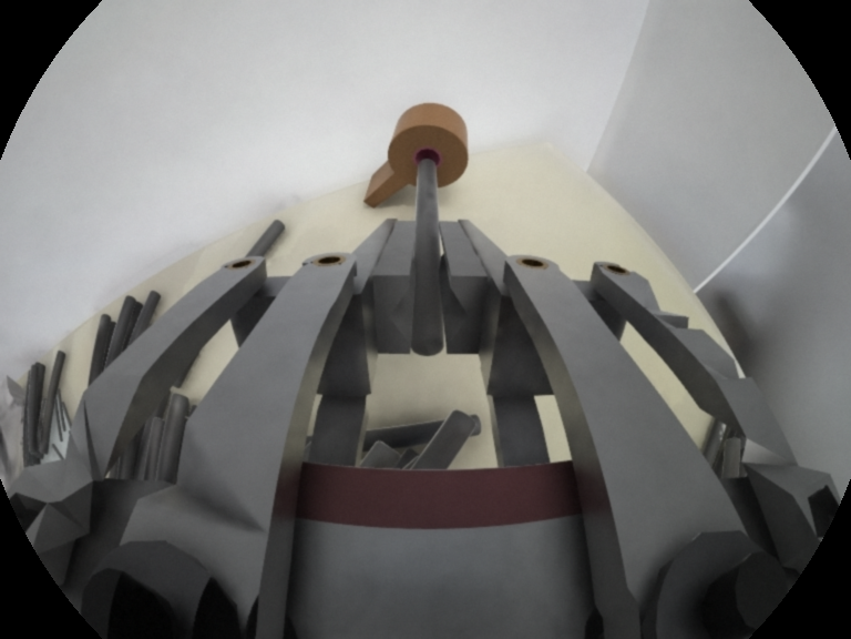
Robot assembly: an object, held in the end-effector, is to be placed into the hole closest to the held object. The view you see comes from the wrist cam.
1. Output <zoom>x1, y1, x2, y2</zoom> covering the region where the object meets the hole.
<zoom>370, 120, 490, 240</zoom>
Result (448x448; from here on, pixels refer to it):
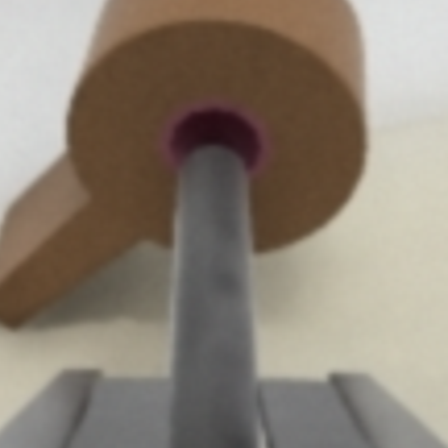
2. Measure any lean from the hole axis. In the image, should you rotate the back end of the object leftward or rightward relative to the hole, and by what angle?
Leftward, 3°
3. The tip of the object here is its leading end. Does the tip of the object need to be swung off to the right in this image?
Yes.
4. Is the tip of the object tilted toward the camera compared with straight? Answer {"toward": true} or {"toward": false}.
{"toward": false}
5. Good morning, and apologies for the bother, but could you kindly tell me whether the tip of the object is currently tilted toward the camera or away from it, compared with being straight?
Away
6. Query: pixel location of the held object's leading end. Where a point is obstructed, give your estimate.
(212, 171)
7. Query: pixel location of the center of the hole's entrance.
(215, 146)
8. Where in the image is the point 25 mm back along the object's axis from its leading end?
(212, 239)
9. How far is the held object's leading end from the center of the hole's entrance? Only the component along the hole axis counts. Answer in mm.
7.4 mm
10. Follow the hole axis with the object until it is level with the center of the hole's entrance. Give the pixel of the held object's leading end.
(216, 147)
